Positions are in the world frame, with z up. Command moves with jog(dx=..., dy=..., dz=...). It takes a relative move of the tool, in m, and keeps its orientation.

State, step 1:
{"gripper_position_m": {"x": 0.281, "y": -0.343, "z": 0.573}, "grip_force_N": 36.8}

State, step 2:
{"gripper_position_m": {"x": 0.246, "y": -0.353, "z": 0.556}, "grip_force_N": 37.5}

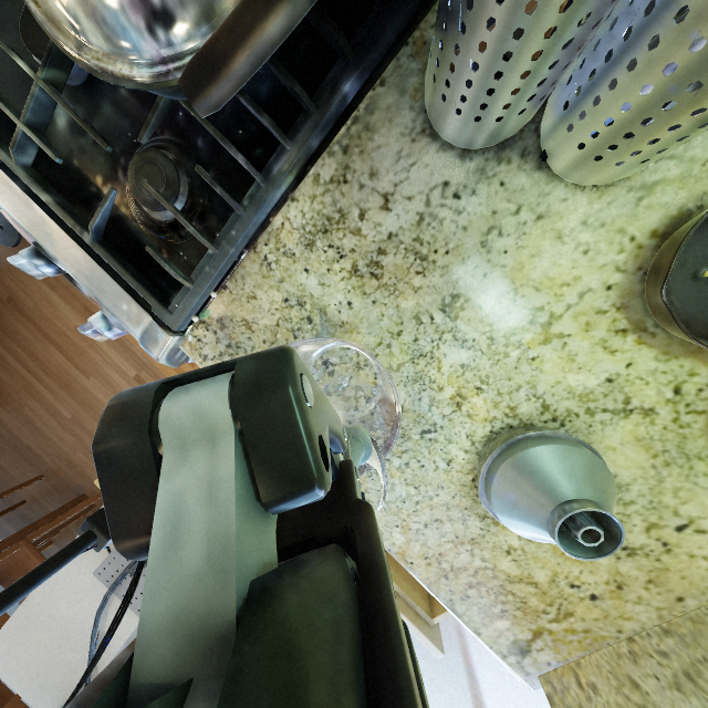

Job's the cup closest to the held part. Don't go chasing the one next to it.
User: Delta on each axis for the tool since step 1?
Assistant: {"x": -0.035, "y": -0.010, "z": -0.017}

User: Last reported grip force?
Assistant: 37.5 N
